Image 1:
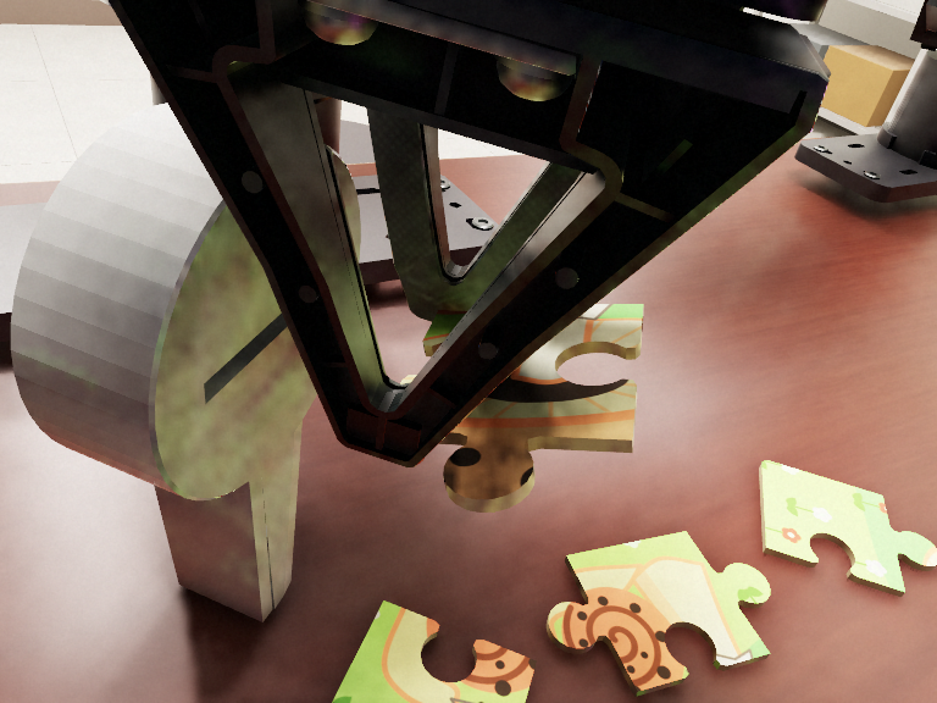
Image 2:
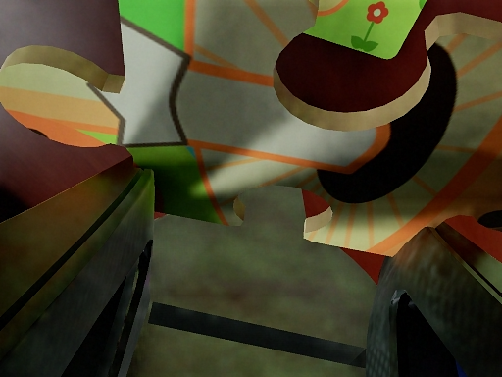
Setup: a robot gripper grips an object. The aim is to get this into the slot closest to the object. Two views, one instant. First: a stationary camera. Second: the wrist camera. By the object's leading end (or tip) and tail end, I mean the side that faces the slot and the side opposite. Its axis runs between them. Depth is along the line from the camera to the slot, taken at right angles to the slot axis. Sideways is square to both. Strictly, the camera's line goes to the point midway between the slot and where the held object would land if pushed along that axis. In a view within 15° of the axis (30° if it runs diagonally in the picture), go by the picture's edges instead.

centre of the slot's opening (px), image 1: (277, 326)
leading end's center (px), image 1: (413, 365)
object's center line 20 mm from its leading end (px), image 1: (519, 367)
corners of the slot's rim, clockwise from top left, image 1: (203, 383), (335, 264), (334, 282), (205, 404)
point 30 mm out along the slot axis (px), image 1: (430, 381)
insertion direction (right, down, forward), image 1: [-0.93, -0.33, 0.19]
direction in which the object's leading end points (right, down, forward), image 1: [-0.96, -0.01, 0.27]
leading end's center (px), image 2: (271, 226)
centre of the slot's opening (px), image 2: (264, 336)
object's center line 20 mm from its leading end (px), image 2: (308, 153)
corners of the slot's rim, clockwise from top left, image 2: (152, 301), (366, 348), (369, 369), (147, 323)
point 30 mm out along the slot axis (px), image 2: (334, 233)
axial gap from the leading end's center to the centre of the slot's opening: 24.2 mm
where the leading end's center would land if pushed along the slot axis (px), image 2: (227, 309)
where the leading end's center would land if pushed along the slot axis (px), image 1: (298, 323)
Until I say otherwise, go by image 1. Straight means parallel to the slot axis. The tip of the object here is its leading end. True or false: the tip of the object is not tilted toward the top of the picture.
True
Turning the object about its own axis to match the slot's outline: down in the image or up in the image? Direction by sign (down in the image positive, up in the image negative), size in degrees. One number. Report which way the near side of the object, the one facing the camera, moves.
0
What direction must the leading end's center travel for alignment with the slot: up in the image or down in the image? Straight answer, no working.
down
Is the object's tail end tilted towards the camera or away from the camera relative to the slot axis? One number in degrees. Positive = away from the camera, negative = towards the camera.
-6
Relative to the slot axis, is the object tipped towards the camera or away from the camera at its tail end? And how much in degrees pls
6° towards
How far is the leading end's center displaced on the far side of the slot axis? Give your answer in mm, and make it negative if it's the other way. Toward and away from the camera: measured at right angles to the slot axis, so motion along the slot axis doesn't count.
8.2
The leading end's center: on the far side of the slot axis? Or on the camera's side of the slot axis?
far side
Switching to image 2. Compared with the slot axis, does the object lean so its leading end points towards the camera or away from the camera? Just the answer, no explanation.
away
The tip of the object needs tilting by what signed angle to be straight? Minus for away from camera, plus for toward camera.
+19°
